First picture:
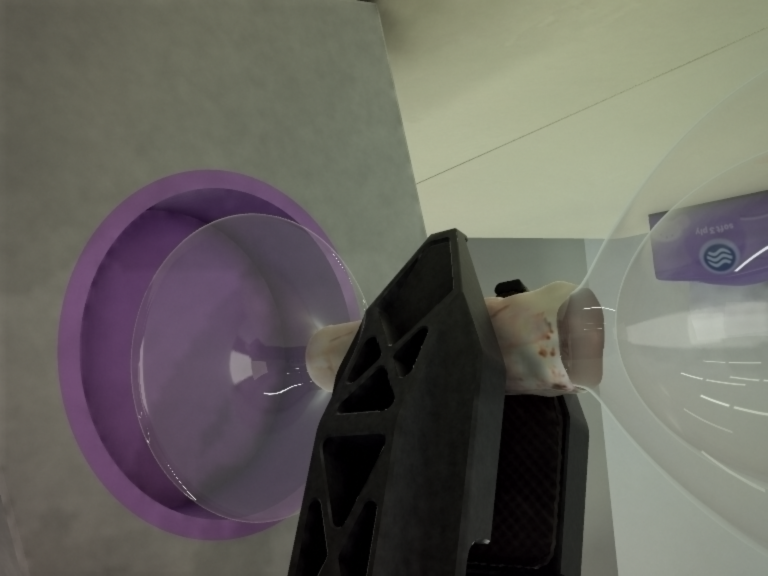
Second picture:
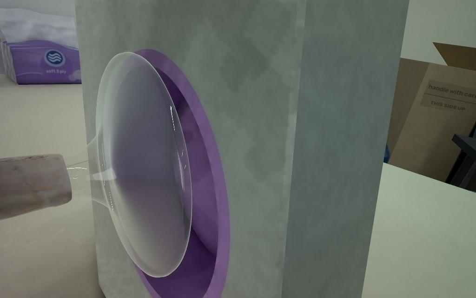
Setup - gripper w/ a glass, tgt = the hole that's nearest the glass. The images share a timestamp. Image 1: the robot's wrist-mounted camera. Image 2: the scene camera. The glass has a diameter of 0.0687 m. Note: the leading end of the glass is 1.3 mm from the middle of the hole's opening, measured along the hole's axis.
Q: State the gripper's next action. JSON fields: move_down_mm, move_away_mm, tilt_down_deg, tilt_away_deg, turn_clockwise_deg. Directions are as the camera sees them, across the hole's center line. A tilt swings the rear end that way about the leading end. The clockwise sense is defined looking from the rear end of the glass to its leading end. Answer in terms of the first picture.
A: {"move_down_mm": -3.8, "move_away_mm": -7.3, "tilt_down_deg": 0, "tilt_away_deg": 0, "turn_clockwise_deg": 0}
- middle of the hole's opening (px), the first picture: [238, 349]
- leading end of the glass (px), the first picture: [269, 363]
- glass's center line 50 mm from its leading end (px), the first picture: [443, 350]
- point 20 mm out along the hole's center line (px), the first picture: [299, 343]
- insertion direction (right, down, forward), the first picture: [-0.74, 0.11, 0.66]
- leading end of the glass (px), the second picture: [135, 165]
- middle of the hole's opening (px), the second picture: [148, 186]
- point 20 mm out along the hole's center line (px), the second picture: [75, 201]
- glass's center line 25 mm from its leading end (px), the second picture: [41, 181]
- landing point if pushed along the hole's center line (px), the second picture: [139, 165]
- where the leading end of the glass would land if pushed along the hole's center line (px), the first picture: [265, 364]
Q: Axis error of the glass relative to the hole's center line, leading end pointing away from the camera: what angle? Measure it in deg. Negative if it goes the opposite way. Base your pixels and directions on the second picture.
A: 0.2
